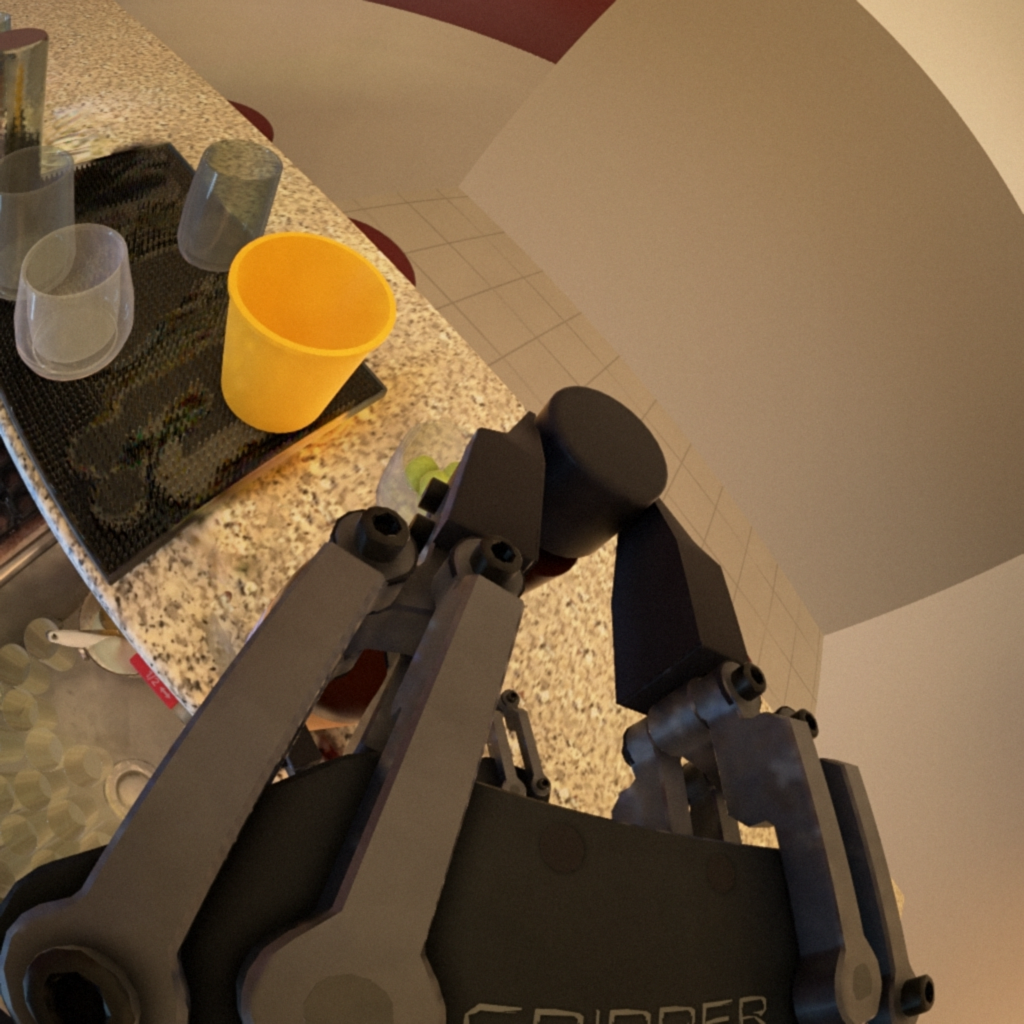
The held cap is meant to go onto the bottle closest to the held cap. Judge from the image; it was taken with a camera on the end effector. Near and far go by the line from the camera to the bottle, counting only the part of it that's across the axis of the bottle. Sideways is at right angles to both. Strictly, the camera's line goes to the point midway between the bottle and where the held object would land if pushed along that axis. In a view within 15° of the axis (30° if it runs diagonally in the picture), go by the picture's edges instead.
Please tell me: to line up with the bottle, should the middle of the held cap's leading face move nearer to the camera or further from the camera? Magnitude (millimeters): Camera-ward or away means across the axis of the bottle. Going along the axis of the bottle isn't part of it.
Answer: nearer, 4.3 mm
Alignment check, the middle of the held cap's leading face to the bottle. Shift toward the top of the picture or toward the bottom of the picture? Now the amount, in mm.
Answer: down, 1.8 mm
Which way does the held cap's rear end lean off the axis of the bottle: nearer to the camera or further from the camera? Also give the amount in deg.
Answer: 0°
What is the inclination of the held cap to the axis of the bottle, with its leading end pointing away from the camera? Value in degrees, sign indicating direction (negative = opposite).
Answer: 0
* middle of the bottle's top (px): (539, 519)
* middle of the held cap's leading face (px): (554, 500)
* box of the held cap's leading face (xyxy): [496, 450, 606, 558]
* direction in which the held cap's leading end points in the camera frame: [-0.47, 0.54, 0.70]
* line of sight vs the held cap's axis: 50°
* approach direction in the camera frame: [-0.58, 0.40, 0.71]
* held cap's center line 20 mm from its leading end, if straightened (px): (613, 461)
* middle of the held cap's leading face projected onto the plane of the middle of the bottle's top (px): (546, 506)
